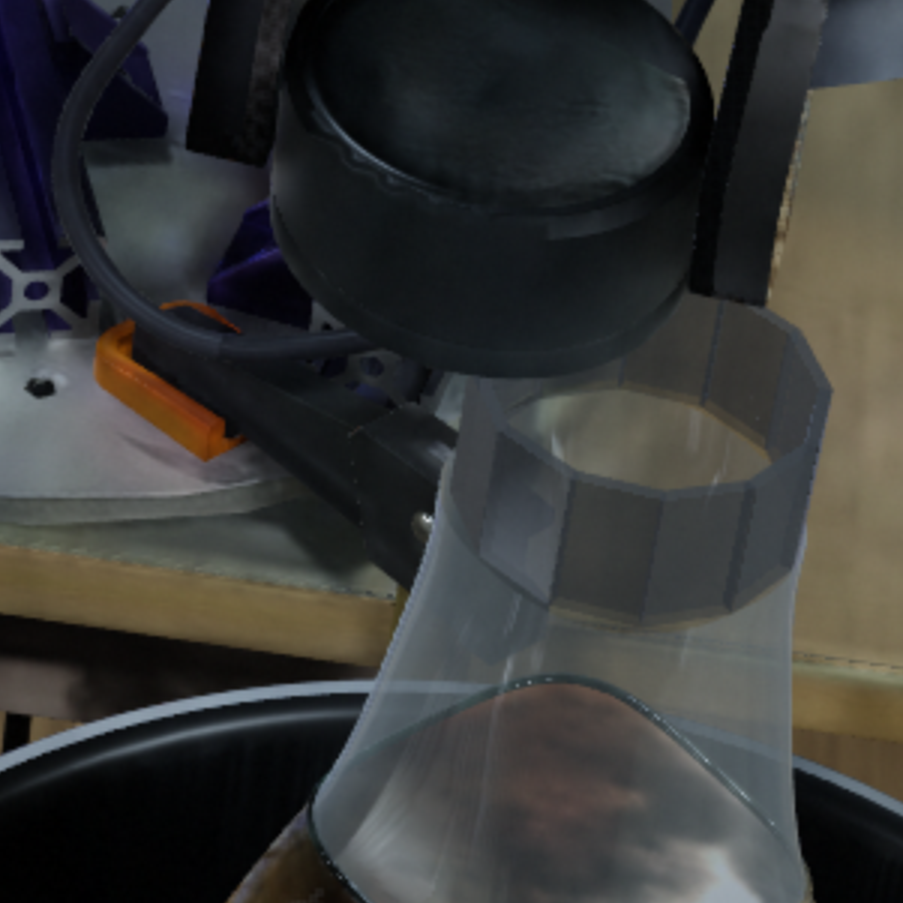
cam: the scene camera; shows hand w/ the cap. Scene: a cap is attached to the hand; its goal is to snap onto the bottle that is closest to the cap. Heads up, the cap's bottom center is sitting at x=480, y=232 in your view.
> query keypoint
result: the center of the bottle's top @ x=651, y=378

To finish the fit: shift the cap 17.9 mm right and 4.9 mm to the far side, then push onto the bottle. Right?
No. Tilt the cap's rear end 4.3 deg to the far side, pivoting on its bottom. Then make that move, and push it straight on.
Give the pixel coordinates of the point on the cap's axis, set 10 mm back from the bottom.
x=492, y=150
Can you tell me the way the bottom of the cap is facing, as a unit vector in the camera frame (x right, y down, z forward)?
[-0.13, 0.72, 0.68]
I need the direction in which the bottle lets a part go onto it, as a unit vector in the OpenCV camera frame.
[-0.13, 0.77, 0.62]
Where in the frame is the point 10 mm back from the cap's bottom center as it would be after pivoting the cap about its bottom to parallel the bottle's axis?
x=493, y=145
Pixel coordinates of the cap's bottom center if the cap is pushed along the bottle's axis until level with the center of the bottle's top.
x=458, y=379
